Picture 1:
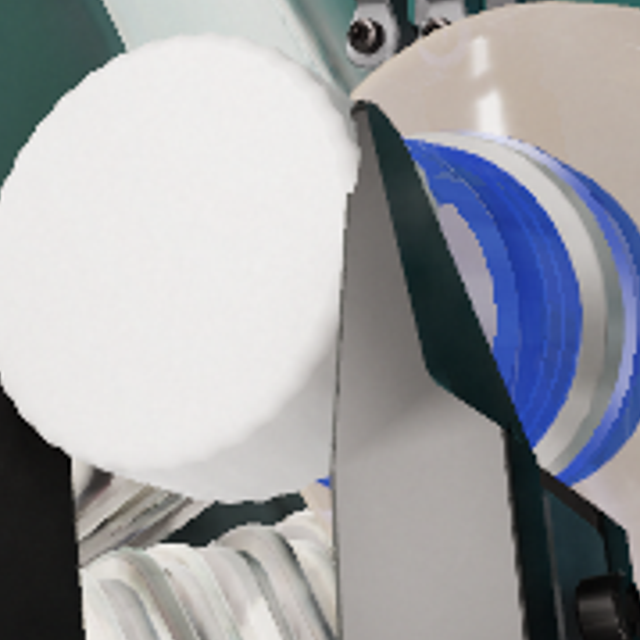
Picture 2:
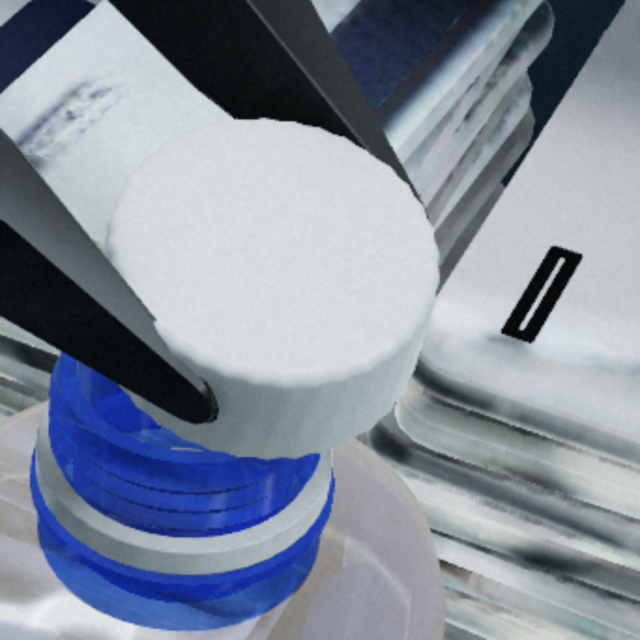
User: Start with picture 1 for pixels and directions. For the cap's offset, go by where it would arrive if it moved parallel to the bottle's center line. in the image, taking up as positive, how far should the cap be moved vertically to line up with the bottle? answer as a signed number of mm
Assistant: -1.8 mm
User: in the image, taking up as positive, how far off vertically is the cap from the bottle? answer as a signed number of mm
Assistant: +1.8 mm
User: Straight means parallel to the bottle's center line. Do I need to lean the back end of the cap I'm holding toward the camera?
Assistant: No.
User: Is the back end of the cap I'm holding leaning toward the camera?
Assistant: Yes.
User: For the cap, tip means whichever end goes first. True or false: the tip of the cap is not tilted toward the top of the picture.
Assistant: True
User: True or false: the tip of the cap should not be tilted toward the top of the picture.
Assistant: False
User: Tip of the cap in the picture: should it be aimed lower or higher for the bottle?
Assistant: higher
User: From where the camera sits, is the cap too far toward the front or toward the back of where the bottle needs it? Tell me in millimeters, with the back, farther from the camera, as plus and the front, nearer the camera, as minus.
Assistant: +7.1 mm
